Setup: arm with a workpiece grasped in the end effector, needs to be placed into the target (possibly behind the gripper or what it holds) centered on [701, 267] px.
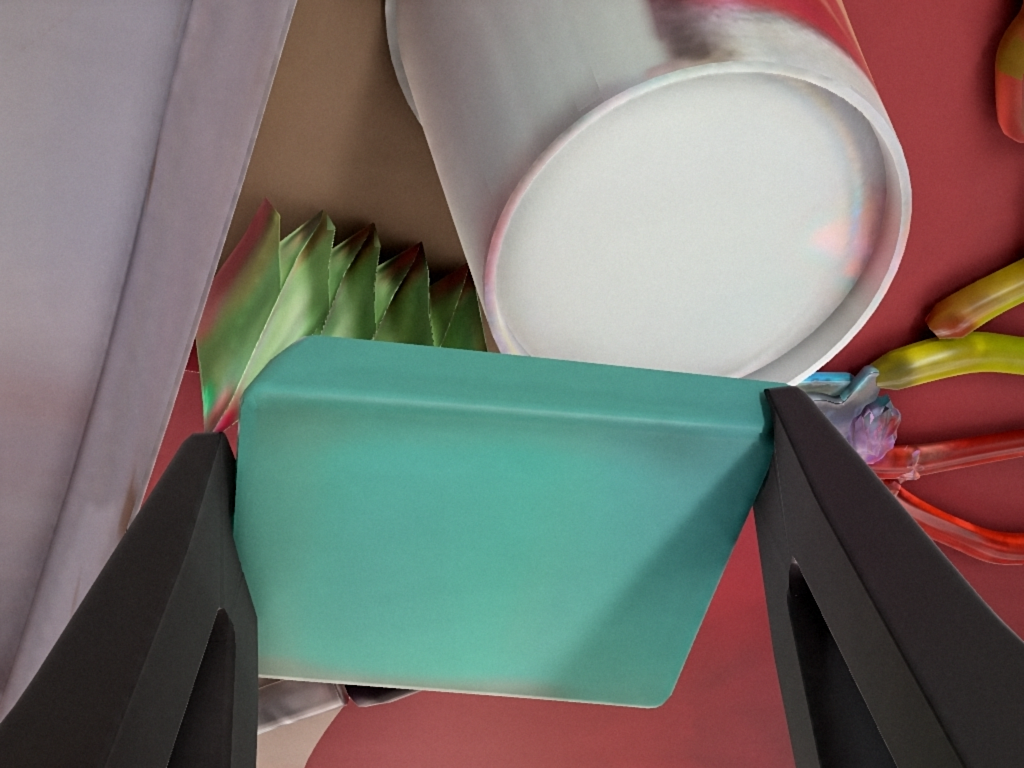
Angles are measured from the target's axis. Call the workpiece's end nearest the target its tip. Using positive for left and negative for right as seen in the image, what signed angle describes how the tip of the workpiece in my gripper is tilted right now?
-6°
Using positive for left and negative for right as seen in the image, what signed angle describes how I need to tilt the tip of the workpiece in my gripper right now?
6°
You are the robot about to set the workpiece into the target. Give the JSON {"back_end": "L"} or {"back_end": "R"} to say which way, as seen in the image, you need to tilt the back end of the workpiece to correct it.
{"back_end": "R"}
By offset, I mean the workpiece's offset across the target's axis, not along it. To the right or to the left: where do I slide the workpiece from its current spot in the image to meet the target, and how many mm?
To the right, 27.8 mm
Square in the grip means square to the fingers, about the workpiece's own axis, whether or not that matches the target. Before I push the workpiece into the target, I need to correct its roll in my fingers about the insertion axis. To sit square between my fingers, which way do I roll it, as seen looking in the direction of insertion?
Counterclockwise
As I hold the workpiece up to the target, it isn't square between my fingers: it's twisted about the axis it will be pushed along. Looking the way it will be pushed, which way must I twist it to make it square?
Counterclockwise
